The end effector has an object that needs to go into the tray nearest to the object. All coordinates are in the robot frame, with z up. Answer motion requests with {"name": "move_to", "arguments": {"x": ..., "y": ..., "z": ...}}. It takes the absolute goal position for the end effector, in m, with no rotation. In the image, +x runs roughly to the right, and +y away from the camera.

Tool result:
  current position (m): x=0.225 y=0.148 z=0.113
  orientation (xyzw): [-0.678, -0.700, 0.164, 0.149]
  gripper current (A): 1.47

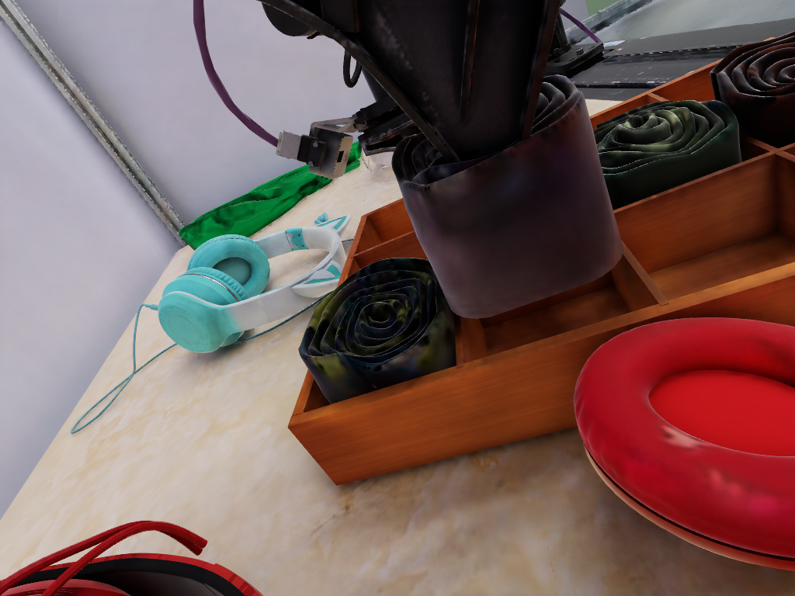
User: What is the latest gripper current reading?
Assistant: 1.47 A
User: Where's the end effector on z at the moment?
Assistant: 0.113
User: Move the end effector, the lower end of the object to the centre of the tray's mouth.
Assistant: {"name": "move_to", "arguments": {"x": 0.227, "y": 0.140, "z": 0.102}}
